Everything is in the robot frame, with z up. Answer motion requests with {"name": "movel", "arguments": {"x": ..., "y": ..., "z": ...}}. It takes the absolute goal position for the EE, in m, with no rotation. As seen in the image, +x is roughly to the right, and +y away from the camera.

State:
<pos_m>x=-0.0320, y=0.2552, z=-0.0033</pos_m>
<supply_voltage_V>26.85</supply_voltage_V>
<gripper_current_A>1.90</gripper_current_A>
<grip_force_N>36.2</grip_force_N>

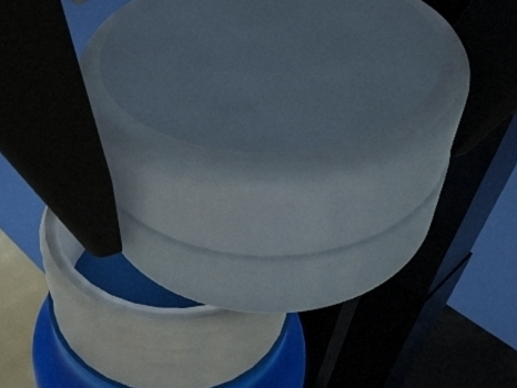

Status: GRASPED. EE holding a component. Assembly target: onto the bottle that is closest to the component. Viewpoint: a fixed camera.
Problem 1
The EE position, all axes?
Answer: x=-0.0320, y=0.2552, z=-0.0033
